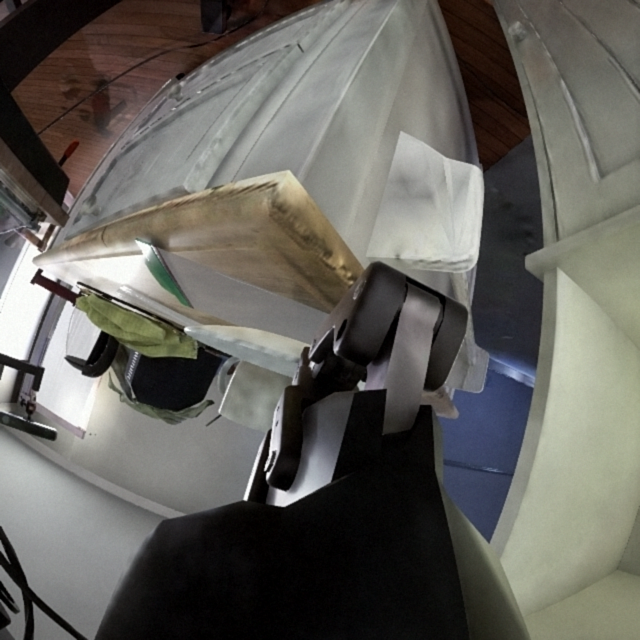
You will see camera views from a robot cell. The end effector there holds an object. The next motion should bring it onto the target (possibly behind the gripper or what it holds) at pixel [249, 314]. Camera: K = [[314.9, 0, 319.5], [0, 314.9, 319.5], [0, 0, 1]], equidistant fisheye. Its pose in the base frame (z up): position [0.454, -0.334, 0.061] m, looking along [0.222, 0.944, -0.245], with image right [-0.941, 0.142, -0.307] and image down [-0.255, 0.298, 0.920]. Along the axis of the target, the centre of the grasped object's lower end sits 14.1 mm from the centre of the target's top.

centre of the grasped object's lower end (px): [296, 350]
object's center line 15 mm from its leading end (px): [290, 368]
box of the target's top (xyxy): [119, 233, 396, 357]
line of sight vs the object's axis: 82°
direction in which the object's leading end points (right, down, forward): [0.30, -0.92, 0.24]
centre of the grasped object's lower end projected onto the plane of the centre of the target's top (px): [302, 333]
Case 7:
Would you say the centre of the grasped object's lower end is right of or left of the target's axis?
right
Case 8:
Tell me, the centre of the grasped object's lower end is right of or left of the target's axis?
right
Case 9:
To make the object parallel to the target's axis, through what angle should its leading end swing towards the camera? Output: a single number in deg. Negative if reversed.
0
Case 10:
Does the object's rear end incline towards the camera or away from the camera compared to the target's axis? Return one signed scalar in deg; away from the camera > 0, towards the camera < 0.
0
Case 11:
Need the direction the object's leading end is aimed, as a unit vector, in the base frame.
[0.01, 0.00, -1.00]
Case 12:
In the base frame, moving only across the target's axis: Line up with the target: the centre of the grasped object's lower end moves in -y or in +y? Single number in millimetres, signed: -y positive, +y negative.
13
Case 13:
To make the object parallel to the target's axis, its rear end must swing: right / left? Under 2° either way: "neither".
neither
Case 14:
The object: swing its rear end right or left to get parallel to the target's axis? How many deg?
left, 1°
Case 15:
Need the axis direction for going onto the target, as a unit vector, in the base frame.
[0.00, 0.00, -1.00]
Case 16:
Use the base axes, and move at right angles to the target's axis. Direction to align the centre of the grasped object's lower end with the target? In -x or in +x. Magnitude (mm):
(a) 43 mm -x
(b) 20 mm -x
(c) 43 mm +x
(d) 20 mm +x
c
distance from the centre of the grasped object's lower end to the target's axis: 45 mm
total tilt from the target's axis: 1°
